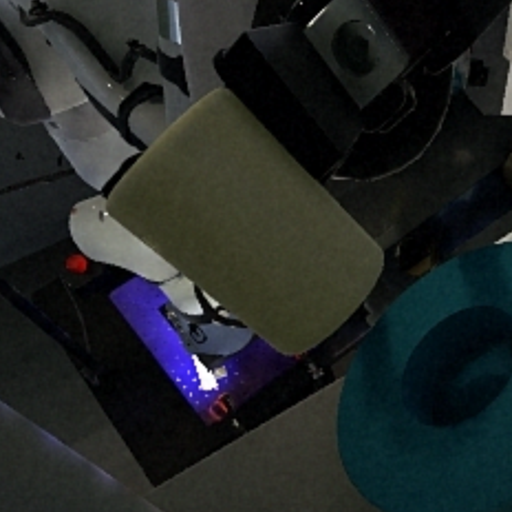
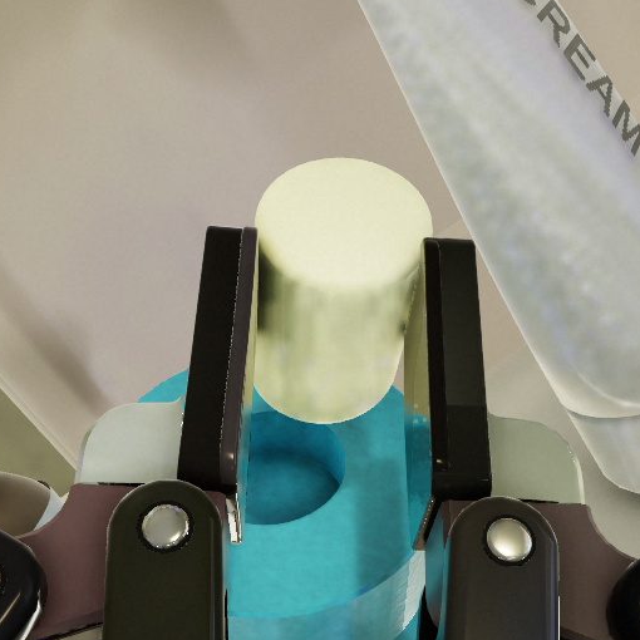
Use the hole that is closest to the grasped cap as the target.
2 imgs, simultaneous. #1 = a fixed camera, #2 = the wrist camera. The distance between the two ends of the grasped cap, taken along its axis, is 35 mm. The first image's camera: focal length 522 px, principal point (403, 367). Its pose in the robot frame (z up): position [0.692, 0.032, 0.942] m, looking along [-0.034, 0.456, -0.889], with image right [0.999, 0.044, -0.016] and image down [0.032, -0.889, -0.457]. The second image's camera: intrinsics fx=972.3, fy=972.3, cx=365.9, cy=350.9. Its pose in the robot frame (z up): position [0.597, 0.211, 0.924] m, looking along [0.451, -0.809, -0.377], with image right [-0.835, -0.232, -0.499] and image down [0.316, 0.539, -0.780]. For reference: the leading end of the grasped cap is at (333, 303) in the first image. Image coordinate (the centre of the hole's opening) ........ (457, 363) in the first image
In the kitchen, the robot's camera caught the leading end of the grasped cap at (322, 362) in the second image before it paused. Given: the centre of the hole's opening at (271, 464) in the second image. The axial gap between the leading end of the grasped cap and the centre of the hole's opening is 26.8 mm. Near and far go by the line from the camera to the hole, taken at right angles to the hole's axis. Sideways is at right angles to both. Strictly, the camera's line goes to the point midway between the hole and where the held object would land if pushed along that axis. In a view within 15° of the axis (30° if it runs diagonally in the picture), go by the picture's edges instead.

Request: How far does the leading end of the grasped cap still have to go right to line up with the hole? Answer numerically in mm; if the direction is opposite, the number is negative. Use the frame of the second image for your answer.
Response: -9.3
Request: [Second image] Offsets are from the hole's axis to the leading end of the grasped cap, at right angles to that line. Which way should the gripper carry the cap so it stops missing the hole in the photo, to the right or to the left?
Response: It should carry it to the left.
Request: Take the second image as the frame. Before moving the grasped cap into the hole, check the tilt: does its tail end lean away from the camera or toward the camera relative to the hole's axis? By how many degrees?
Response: Toward, 12 deg
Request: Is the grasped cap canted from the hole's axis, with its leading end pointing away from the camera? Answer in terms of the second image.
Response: Yes
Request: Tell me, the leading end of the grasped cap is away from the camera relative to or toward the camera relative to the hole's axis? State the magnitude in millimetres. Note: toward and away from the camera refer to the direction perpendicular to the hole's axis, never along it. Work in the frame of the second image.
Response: Toward, 1.3 mm
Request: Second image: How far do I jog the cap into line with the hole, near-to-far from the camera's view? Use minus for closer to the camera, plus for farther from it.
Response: +1.3 mm
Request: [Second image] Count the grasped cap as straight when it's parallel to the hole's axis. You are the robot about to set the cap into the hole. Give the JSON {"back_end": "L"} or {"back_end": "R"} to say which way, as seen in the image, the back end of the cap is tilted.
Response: {"back_end": "R"}
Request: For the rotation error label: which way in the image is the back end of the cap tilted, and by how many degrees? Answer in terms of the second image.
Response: Right, 3°
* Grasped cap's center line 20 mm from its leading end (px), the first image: (245, 217)
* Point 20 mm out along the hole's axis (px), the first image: (399, 303)
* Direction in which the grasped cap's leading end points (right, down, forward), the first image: [0.63, 0.62, 0.46]
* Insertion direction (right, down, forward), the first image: [0.57, 0.52, 0.64]
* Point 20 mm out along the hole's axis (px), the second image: (267, 387)
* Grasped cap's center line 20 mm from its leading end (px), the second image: (331, 286)
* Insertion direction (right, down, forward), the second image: [-0.03, 0.74, 0.68]
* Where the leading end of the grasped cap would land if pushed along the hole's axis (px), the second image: (321, 468)
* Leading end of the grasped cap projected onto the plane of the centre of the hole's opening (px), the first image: (418, 380)
